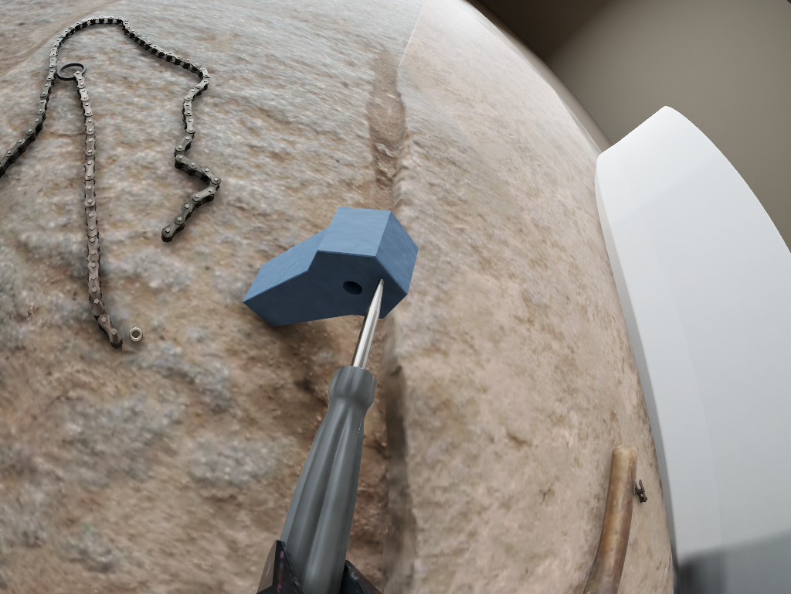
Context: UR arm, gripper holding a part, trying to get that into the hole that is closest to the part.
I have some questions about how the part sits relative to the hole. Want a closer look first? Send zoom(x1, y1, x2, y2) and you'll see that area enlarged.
zoom(300, 200, 460, 360)
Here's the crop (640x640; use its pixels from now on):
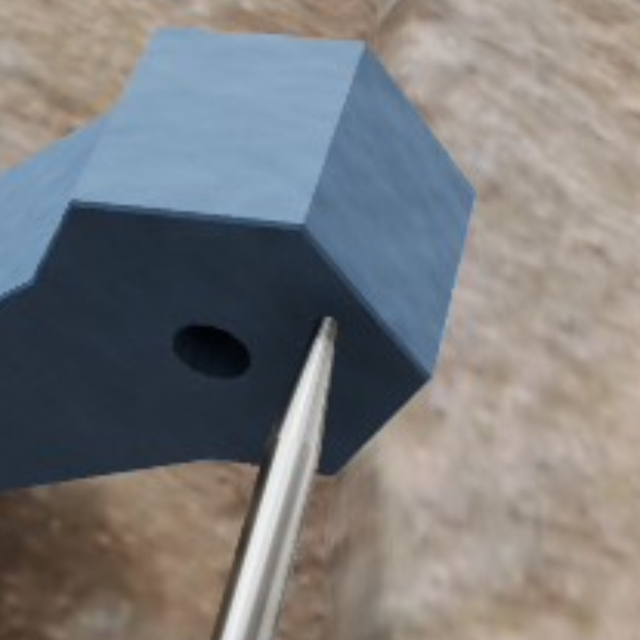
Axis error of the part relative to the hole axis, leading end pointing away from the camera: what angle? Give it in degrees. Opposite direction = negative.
6
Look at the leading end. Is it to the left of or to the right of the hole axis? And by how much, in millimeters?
12.1 mm right
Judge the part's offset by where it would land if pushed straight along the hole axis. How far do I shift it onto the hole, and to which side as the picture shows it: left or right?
12.1 mm to the left
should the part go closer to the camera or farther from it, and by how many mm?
farther from the camera, 14.7 mm
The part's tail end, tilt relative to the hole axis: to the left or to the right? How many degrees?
1° right
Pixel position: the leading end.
[327, 322]
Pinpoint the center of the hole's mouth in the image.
[211, 352]
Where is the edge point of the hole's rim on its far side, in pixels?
[204, 375]
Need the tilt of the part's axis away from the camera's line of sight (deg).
45
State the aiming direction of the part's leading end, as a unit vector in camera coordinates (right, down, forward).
[0.16, -0.71, 0.68]
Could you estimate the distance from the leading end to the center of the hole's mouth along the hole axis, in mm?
1.4
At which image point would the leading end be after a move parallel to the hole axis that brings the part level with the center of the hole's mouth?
[330, 313]
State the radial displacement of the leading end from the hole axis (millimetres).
19.1
